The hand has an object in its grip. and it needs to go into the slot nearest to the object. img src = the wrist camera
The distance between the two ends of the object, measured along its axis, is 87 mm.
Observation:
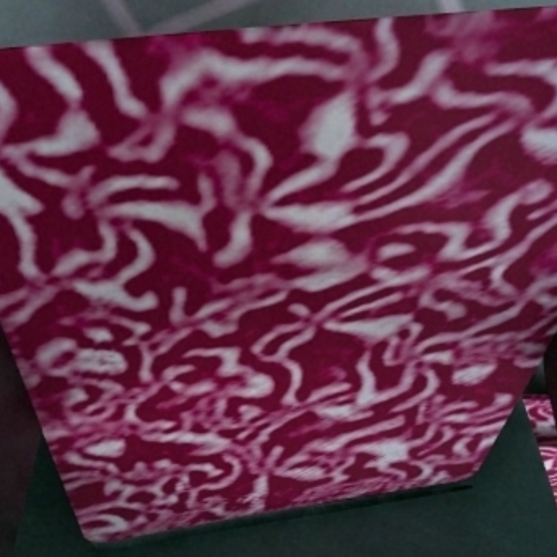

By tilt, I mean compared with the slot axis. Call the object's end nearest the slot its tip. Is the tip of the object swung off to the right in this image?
Yes.
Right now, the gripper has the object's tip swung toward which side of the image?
Right
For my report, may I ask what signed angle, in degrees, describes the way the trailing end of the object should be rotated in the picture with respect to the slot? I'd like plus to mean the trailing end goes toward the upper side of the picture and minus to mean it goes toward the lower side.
-10°
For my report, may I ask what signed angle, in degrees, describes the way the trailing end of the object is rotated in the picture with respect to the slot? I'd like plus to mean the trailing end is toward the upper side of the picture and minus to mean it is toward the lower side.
+10°
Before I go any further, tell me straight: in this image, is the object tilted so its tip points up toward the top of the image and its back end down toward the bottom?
No
